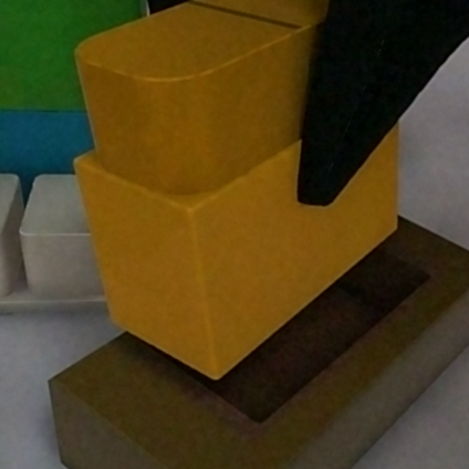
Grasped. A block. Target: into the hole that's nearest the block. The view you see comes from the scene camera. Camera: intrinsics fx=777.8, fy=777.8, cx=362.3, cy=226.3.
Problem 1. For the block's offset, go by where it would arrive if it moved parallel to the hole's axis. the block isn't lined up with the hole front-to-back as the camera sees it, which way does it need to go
back, away from the camera

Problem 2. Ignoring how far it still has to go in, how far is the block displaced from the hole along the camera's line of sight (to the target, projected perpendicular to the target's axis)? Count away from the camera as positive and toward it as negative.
-1.1 mm

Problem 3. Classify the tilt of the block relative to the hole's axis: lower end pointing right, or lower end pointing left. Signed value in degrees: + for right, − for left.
7

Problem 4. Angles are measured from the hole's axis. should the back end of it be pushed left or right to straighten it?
right

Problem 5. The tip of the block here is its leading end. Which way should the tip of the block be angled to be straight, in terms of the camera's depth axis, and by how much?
Away from the camera, 2°

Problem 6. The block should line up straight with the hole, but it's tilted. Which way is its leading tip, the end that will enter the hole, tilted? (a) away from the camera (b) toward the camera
b

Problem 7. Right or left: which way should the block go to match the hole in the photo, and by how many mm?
Right, 8.8 mm

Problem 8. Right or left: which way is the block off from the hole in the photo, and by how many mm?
Left, 8.8 mm

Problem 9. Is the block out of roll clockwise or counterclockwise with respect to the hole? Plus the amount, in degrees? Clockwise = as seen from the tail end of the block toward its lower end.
Counterclockwise, 1 degree
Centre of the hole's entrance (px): [302, 307]
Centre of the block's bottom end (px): [266, 271]
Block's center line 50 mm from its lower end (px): [245, 53]
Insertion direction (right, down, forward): [-0.12, 0.81, 0.57]
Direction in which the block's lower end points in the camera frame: [0.01, 0.83, 0.56]
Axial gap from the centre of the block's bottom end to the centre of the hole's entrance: 10.8 mm
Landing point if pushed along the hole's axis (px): [263, 308]
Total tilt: 7 degrees
